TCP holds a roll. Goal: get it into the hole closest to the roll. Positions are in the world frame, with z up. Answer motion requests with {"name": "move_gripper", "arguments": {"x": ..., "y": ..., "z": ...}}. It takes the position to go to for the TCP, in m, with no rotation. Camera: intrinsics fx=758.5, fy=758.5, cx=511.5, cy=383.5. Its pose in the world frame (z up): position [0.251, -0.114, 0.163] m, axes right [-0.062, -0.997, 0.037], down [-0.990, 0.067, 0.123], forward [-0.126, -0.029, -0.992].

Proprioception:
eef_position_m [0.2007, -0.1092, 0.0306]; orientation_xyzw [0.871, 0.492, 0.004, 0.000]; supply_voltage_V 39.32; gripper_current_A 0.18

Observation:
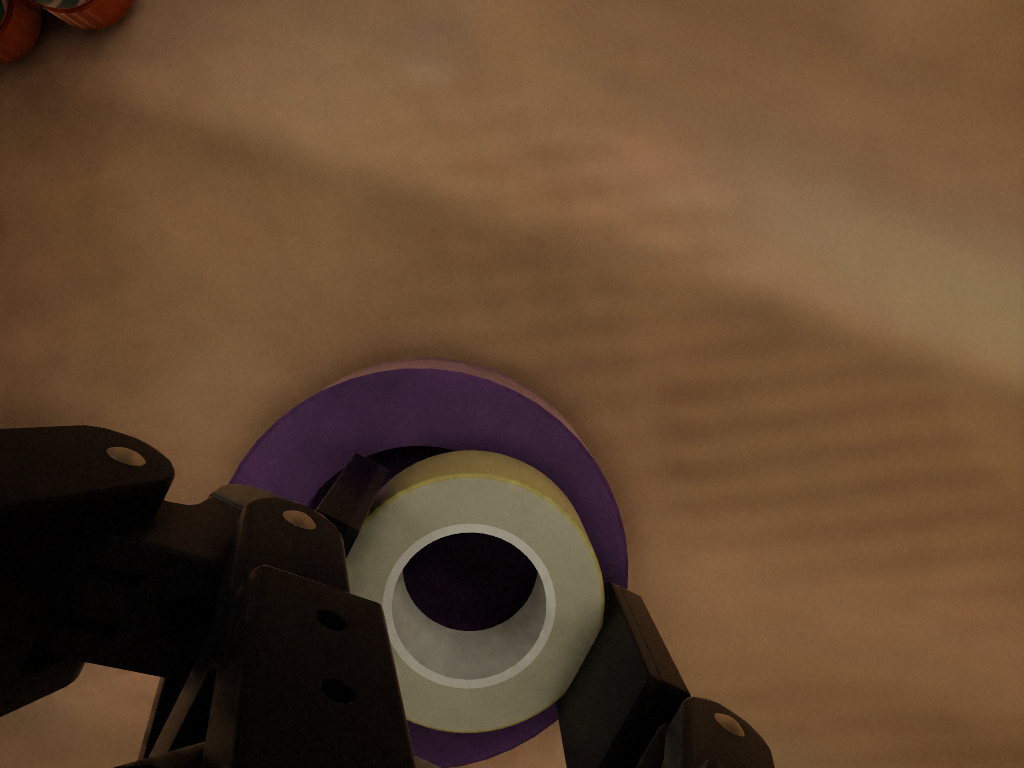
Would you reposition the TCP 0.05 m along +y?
{"name": "move_gripper", "arguments": {"x": 0.2007, "y": -0.0592, "z": 0.0306}}

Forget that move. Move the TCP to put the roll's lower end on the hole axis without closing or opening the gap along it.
{"name": "move_gripper", "arguments": {"x": 0.1988, "y": -0.0995, "z": 0.0306}}
